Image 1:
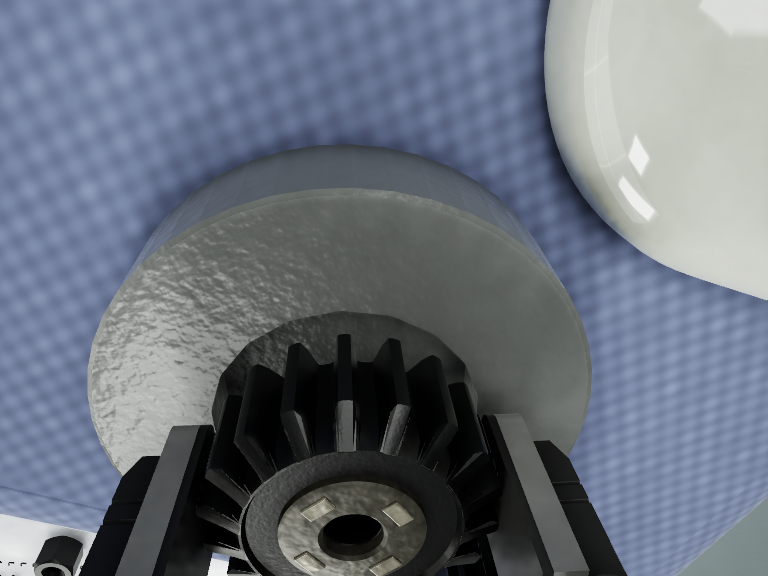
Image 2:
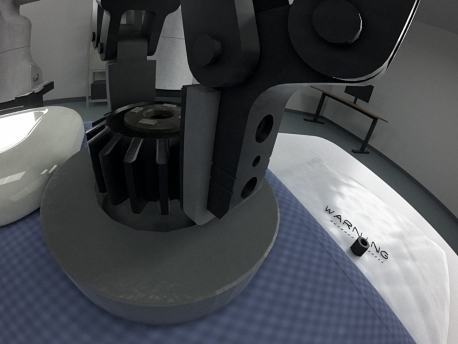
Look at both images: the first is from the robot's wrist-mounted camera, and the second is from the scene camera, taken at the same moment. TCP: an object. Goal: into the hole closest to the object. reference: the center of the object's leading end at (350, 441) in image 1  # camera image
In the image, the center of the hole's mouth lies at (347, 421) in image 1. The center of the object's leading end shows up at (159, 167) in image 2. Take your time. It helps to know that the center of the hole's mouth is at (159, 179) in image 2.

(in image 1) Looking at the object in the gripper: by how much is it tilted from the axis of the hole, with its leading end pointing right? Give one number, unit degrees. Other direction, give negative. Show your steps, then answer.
Leading end at (350, 441)
20 mm back along its center line: (352, 525)
If it were straight, that would be at (351, 528)
The difference has a component of 0.7 px right
At about 5.9 px/mm, that's 0.7 / 5.9 = 0.1 mm
Its tail end leans asin(0.1 / 20) = 0° that way
Answer: 0

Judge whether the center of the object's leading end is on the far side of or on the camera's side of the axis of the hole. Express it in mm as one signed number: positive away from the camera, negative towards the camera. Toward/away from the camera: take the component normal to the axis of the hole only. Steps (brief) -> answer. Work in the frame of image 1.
Image 1: leading end at (350, 441), hole at (347, 421)
Image 2: leading end at (159, 167), hole at (159, 179)
Let g be the gap along the axis, d the offset away from image 1's camera, and s the offset to the right in image 1
s ≈ 0.6 mm
In image 1 it looks 4.0 mm out along the axis: 0.69 g + 0.72 d = 4.0
In image 2 it looks 0.0 mm across the axis (right is positive): 0.85 d - 0.52 s = 0.0
Solving: g = 5.4 mm, d = 0.4 mm
Answer: 0.4

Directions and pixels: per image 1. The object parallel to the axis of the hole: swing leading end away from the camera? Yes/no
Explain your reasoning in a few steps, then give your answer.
If it were straight, the object would be seen about 46° from end-on
It's seen about 43° from end-on
Its tail end leans 46 - 43 = 3° towards the camera, so its leading end points away from the camera
Answer: No

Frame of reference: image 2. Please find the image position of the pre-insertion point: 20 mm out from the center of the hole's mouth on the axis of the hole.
(160, 134)

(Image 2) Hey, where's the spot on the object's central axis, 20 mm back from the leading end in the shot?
(159, 120)

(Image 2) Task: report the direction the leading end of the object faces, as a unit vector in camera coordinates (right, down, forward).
[-0.17, 0.81, 0.55]

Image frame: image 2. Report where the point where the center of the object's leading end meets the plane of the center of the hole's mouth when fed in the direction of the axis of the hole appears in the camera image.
(159, 178)

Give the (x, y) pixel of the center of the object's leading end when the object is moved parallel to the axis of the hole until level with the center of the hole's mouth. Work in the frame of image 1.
(349, 422)
